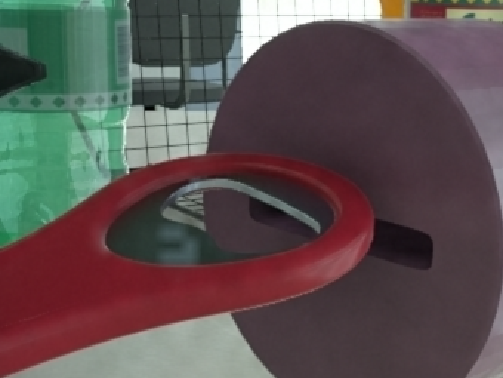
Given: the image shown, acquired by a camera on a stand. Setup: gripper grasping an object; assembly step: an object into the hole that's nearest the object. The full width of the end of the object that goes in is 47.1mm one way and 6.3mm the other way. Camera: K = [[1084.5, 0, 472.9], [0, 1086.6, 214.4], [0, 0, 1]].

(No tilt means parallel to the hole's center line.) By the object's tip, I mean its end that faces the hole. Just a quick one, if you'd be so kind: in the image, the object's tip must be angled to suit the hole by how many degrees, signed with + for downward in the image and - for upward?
+9°
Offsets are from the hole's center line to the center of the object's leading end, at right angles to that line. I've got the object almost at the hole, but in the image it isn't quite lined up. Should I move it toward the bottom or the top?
bottom
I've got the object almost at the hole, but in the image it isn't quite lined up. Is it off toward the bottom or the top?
top
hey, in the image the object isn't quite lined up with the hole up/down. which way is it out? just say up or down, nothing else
up
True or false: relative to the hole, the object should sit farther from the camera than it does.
True
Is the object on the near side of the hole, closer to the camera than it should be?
Yes
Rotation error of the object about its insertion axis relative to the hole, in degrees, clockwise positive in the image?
+8
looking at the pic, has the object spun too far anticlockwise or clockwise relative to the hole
clockwise
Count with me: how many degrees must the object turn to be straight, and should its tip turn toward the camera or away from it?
6 degrees, away from the camera.
